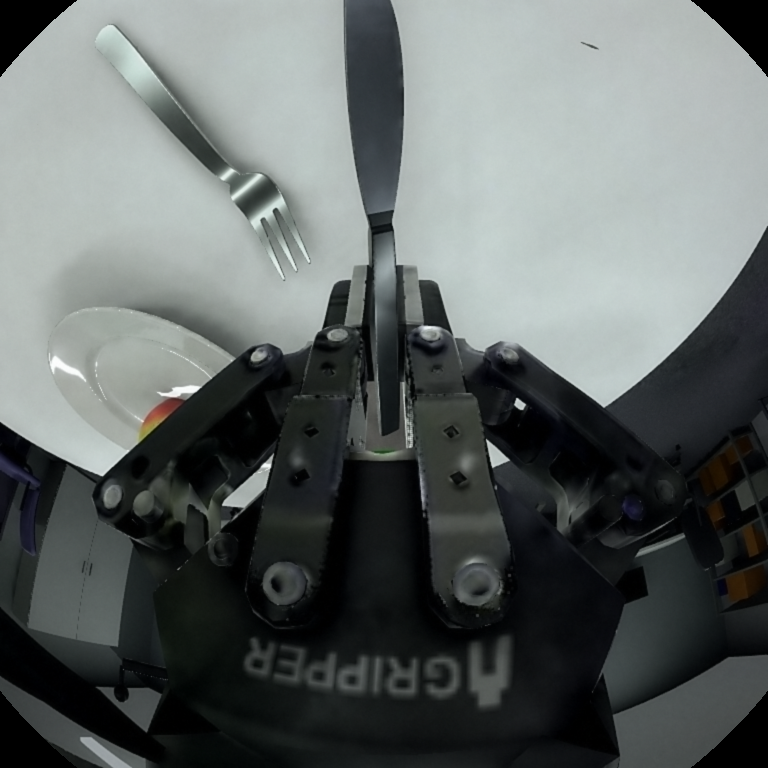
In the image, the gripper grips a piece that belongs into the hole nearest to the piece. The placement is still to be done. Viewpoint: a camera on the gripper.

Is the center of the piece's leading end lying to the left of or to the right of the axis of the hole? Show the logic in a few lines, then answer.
Leading end at [389, 431], hole at [383, 454]
Gap along the axis ≈ 27.8 mm
Pushed straight in, it lands at [389, 454]
Its miss has a component of 6.2 px to the right
Scale that way ≈ 1.64 px/mm
Offset = 6.2 / 1.64 = 3.8 mm
So: right
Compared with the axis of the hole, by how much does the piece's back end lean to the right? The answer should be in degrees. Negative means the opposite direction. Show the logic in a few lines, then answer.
Leading end at [389, 431]
50 mm back along its center line: [386, 362]
If it were straight, that would be at [388, 369]
The difference has a component of 1.5 px to the left
At about 2.34 px/mm, that's 1.5 / 2.34 = 0.6 mm
Its back end leans asin(0.6 / 50) = 1° that way, so its leading end points to the right
So: -1
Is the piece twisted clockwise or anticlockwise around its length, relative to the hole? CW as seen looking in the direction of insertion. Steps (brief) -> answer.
Across its leading end, its midline runs from [380, 435] to [398, 427]
Matched to the hole, that would run from [379, 431] to [399, 430]
So it's rolled about 26° anticlockwise
So: anticlockwise
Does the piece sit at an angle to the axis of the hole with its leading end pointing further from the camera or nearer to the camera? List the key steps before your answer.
Leading end at [389, 431]
50 mm back along its center line: [386, 362]
If it were straight, that would be at [388, 369]
The difference has a component of 7.1 px further from the camera
At about 1.73 px/mm, that's 7.1 / 1.73 = 4.1 mm
Its back end leans asin(4.1 / 50) = 5° that way, so its leading end points nearer to the camera
So: nearer
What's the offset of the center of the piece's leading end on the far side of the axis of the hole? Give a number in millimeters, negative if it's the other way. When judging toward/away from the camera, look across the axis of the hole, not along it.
-0.3
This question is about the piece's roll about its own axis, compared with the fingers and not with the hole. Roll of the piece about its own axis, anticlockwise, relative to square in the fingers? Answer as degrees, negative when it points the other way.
+28
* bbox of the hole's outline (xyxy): [373, 450, 394, 458]
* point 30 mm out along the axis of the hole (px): [382, 428]
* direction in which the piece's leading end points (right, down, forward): [0.04, 0.69, 0.72]
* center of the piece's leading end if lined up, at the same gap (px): [382, 431]
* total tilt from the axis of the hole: 5 degrees
